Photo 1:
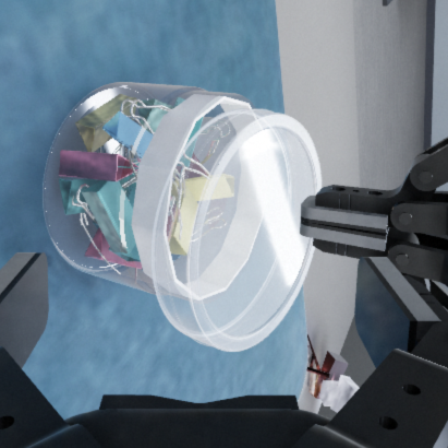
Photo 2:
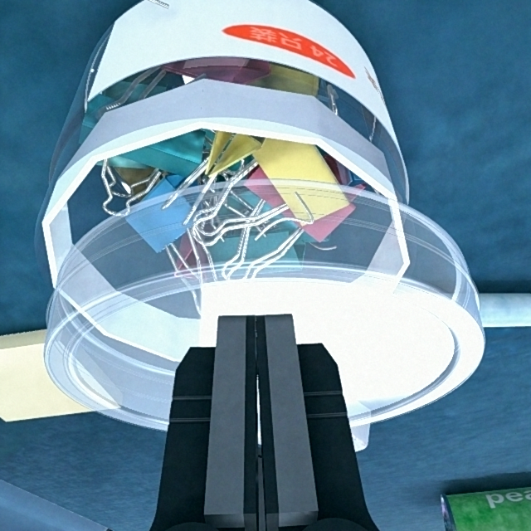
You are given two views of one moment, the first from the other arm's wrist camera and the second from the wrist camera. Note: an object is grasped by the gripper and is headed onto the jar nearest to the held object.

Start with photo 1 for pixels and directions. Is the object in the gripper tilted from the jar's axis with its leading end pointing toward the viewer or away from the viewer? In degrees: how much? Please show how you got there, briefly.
Leading end at (232, 221)
10 mm back along its center line: (250, 226)
If it were straight, that would be at (252, 226)
The difference has a component of 1.2 px toward the viewer
At about 0.98 px/mm, that's 1.2 / 0.98 = 1.2 mm
Its back end leans asin(1.2 / 10) = 7° that way, so its leading end points away from the viewer
So: Away, 7°
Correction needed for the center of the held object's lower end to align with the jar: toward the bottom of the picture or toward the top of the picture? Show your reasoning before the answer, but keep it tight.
Leading end at (232, 221), jar at (225, 197)
Gap along the axis ≈ 7.4 mm
Pushed straight on, it lands at (217, 218)
Its miss has a component of 22.4 px toward the bottom of the picture
Scale that way ≈ 2.22 px/mm
Offset = 22.4 / 2.22 = 10.1 mm
So: Up
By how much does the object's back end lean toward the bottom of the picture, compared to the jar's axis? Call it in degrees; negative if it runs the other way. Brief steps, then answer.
Leading end at (232, 221)
10 mm back along its center line: (250, 226)
If it were straight, that would be at (252, 226)
The difference has a component of 1.1 px toward the bottom of the picture
At about 2.34 px/mm, that's 1.1 / 2.34 = 0.5 mm
Its back end leans asin(0.5 / 10) = 3° that way, so its leading end points toward the top of the picture
So: +3
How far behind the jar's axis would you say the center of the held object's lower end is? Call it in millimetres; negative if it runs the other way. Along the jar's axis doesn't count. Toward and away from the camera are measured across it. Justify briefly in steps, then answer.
Photo 1: leading end at (232, 221), jar at (225, 197)
Photo 2: leading end at (263, 311), jar at (229, 275)
Let g be the gap along the axis, d the offset away from photo 1's camera, and s the offset downward in photo 1
s ≈ 10.1 mm
In photo 1 it looks 5.1 mm out along the axis: 0.88 g + 0.48 d - 0.01 s = 5.1
In photo 2 it looks 9.0 mm out along the axis: 0.77 g - 0.62 d + 0.17 s = 9.0
Solving: g = 7.3 mm, d = -2.6 mm
So: -2.6
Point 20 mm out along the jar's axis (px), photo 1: (264, 204)
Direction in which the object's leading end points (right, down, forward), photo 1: [-0.80, -0.12, 0.59]
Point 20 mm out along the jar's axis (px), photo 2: (228, 341)
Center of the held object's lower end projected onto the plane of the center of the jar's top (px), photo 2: (262, 288)
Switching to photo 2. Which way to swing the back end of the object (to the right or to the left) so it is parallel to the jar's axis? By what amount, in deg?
0°
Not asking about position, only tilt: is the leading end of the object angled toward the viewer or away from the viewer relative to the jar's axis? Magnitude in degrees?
Toward, 7°
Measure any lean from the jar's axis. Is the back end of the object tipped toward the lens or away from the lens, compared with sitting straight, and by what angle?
Away from the lens, 7°
